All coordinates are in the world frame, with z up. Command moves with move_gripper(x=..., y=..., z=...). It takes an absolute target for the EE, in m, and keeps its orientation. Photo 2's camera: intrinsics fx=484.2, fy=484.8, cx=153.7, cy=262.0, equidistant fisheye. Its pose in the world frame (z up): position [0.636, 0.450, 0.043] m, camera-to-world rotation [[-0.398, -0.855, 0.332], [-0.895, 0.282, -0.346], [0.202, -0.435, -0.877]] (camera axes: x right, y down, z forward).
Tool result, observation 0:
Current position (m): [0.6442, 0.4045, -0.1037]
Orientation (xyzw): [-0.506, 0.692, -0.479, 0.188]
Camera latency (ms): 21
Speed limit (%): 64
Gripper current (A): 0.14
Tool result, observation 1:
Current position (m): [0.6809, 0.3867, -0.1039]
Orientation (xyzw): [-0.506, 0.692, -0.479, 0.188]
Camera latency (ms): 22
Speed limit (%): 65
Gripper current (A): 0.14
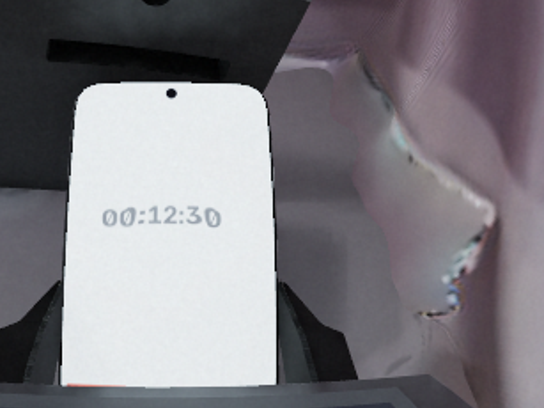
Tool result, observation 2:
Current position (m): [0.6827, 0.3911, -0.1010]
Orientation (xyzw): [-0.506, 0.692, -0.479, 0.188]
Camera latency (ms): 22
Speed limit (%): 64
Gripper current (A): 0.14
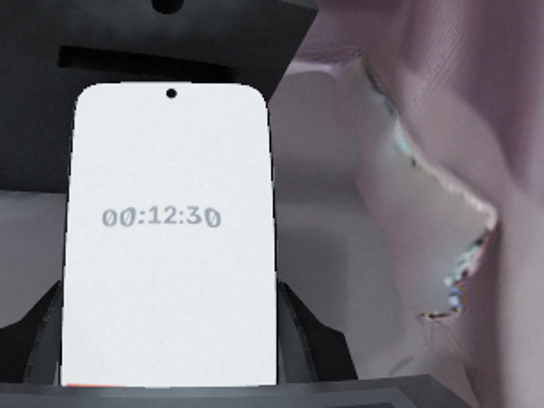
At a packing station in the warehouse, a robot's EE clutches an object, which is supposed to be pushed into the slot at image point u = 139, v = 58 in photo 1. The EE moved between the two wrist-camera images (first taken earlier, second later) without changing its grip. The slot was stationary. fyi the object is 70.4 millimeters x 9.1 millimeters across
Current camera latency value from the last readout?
22 ms
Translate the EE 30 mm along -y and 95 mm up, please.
move_gripper(x=0.6827, y=0.3611, z=-0.0060)
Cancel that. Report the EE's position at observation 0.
[0.6442, 0.4045, -0.1037]
